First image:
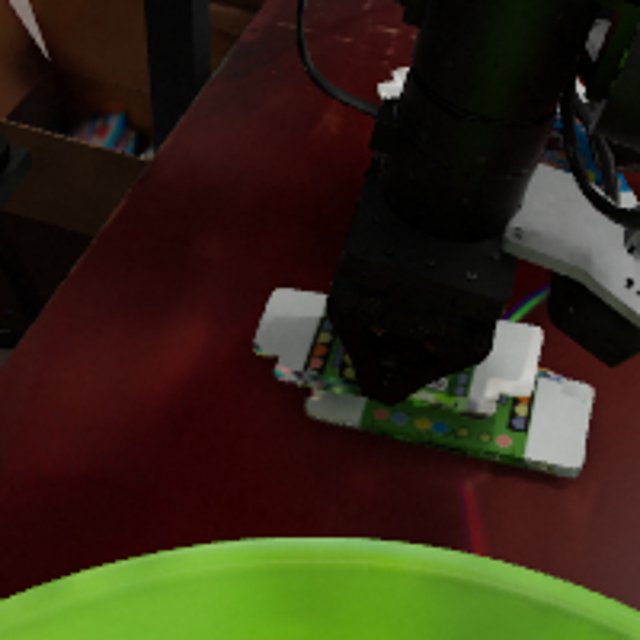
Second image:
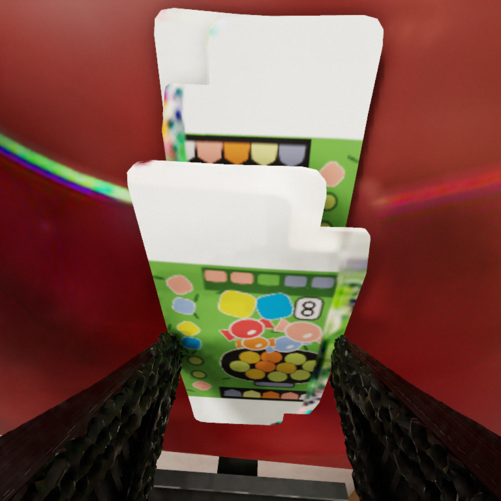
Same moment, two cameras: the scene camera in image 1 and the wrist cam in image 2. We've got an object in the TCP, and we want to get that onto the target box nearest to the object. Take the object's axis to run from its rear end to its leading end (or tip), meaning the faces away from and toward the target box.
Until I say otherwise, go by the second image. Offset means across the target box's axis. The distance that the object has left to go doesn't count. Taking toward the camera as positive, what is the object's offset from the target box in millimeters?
-30.0 mm
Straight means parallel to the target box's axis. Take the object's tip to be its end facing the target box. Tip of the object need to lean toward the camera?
No
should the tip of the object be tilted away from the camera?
yes
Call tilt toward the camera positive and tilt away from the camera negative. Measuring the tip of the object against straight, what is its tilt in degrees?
+5°
